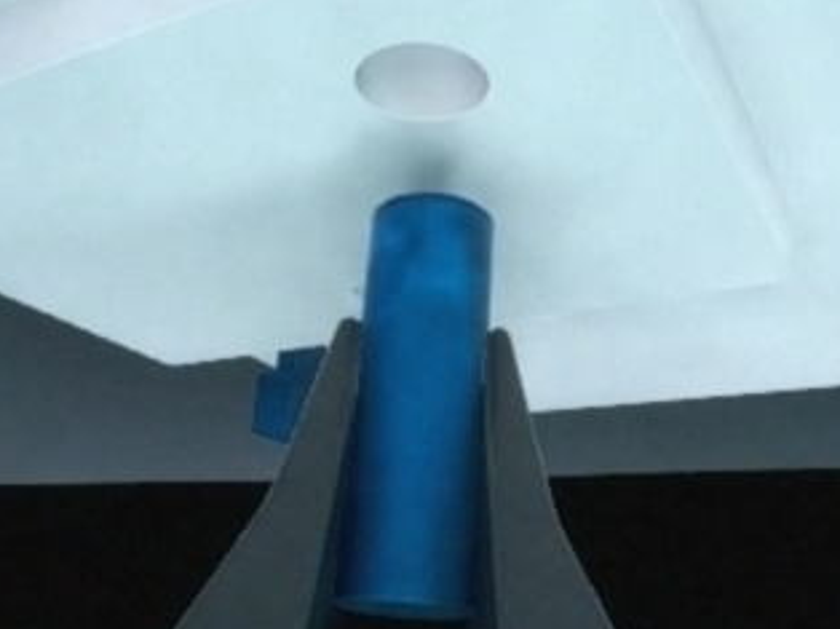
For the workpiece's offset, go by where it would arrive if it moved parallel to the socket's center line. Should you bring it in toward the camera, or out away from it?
In toward the camera
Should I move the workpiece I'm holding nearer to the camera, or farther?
I should move it nearer.
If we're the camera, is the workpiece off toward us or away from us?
away from us
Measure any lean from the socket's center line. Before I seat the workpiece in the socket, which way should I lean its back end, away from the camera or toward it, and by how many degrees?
Away from the camera, by 3 degrees.
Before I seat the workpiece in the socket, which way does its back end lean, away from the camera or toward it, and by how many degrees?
Toward the camera, by 3 degrees.
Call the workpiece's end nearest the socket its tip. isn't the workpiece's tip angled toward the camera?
no
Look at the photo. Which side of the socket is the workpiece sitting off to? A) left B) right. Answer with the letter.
B
